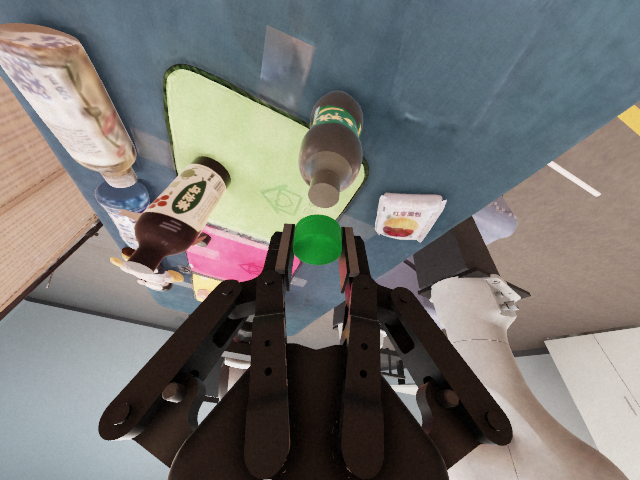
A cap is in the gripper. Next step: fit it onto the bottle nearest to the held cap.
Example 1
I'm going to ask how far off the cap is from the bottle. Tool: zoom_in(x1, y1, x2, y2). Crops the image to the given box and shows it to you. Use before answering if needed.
zoom_in(260, 140, 410, 290)
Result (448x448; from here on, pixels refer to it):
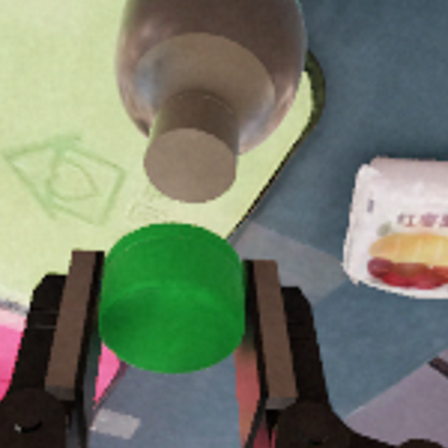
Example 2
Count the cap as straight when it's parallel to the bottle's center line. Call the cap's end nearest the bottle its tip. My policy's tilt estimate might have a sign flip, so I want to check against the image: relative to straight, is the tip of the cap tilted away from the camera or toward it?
The tip is tilted away from the camera.
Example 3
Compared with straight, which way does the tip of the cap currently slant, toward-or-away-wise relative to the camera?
Away from the camera
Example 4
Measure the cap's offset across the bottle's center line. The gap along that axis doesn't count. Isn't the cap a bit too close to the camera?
Yes
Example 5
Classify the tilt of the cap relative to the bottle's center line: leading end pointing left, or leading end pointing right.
left
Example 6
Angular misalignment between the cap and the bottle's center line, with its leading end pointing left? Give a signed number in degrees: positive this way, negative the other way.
6
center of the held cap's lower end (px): (173,272)
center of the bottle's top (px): (189,168)
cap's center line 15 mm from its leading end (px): (171,325)
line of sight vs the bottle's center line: 40°
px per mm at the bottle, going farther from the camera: 2.9
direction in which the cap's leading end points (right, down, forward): [0.01, -0.74, 0.67]
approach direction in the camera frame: [0.12, -0.78, 0.62]
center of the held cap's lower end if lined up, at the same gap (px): (168,291)
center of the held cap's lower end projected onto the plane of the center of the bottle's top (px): (194,149)
